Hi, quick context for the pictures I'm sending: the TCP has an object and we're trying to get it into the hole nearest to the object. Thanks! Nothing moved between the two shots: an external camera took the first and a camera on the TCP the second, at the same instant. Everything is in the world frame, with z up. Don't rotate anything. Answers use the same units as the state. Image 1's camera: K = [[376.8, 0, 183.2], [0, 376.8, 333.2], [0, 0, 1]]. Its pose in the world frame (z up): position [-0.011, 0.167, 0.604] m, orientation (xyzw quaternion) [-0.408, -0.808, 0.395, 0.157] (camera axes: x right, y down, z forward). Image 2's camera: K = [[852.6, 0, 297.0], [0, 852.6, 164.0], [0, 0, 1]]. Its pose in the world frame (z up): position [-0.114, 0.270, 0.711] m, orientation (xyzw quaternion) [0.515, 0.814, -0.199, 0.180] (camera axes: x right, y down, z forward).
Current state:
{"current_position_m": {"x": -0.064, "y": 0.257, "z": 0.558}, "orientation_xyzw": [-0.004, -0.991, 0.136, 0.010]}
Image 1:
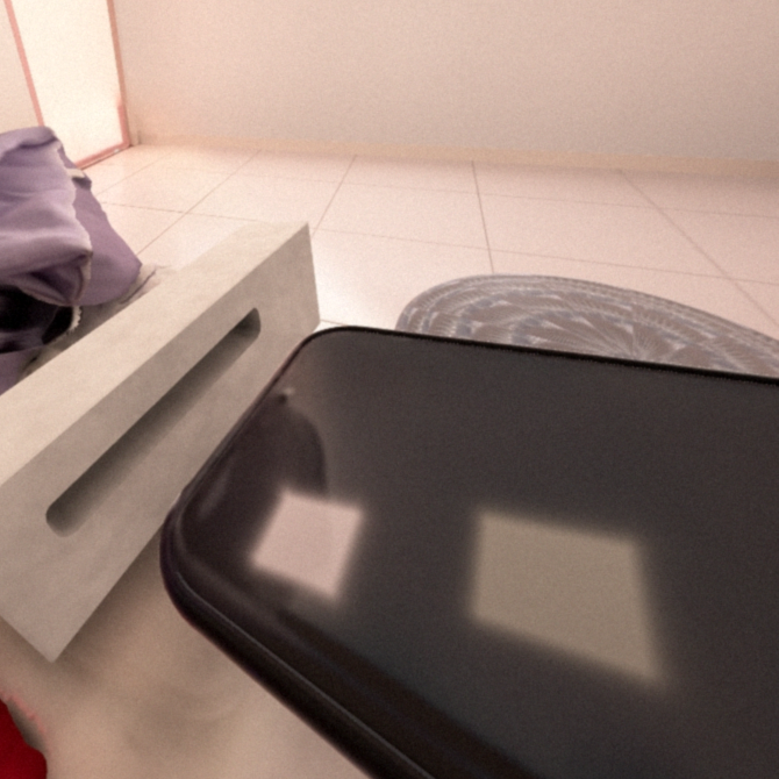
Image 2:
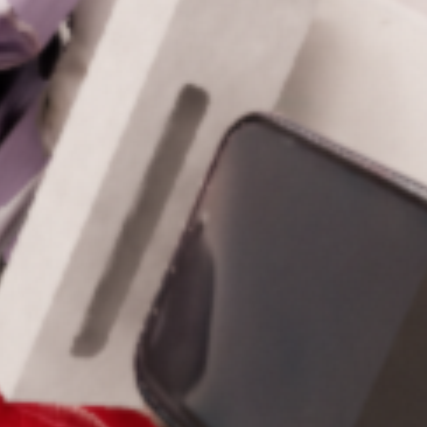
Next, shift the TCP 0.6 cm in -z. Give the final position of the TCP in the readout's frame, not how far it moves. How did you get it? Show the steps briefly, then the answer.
Now at {"x": -0.064, "y": 0.257, "z": 0.558}
Move by {"x": 0.000, "y": 0.000, "z": -0.006}
x: -0.064 + 0.000 = -0.064
y: 0.257 + 0.000 = 0.257
z: 0.558 - 0.006 = 0.552
Answer: {"x": -0.064, "y": 0.257, "z": 0.552}
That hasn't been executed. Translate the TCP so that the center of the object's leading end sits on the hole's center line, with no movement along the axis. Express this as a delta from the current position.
{"x": 0.003, "y": -0.001, "z": 0.003}
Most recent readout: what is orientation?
[-0.004, -0.991, 0.136, 0.010]
